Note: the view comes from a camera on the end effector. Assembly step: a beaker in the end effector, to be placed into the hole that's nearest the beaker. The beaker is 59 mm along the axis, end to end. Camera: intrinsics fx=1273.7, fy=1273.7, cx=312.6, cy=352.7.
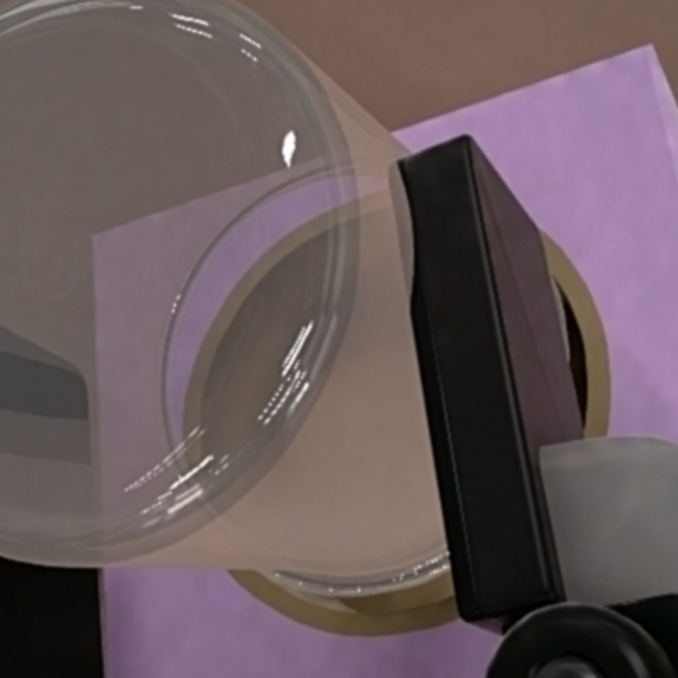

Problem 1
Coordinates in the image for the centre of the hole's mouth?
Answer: (382, 396)

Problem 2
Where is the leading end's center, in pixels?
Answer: (353, 366)

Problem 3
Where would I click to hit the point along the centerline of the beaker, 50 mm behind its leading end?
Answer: (111, 267)

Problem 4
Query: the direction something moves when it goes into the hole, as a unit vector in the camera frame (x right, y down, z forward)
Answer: [0.44, 0.31, 0.84]

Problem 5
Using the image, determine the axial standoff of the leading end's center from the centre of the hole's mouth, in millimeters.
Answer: 11 mm

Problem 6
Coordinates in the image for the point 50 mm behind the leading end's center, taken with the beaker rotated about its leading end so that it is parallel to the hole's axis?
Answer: (95, 175)

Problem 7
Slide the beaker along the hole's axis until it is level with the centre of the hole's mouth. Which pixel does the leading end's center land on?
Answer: (390, 393)

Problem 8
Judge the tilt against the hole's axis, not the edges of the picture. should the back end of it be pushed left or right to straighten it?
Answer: left

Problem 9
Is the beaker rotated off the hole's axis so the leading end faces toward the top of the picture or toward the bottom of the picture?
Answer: up

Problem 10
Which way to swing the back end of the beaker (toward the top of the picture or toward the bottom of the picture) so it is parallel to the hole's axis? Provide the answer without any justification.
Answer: up

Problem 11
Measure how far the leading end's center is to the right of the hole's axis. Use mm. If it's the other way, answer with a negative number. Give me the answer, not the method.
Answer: 1

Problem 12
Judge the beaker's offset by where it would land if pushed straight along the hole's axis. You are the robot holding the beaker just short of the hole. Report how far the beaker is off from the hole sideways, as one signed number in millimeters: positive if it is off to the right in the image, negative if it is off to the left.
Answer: +1 mm
